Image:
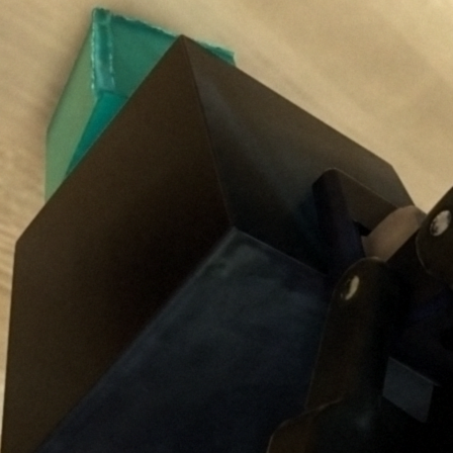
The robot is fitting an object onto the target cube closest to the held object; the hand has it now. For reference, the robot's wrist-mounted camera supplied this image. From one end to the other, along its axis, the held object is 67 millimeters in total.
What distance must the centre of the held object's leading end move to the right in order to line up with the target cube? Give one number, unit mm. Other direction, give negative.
-14
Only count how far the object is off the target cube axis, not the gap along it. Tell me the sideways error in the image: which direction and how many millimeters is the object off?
Right, 14 mm
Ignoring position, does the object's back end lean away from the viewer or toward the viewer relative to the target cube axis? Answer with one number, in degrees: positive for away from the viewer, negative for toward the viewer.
-1.4
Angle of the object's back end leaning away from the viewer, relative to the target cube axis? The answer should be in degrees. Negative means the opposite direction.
-1.4
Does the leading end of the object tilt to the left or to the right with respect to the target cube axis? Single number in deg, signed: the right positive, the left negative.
0.2
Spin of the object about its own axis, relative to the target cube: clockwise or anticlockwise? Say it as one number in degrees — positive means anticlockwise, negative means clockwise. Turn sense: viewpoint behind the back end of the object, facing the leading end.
-13.7
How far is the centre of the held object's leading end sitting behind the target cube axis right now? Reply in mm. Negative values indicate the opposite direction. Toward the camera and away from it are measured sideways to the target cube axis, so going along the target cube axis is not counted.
-6
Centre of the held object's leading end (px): (209, 201)
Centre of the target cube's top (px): (150, 180)
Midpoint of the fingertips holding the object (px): (253, 302)
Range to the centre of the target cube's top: 23.4 cm
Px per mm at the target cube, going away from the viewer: 3.1
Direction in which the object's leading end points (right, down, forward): [-0.22, -0.48, 0.85]
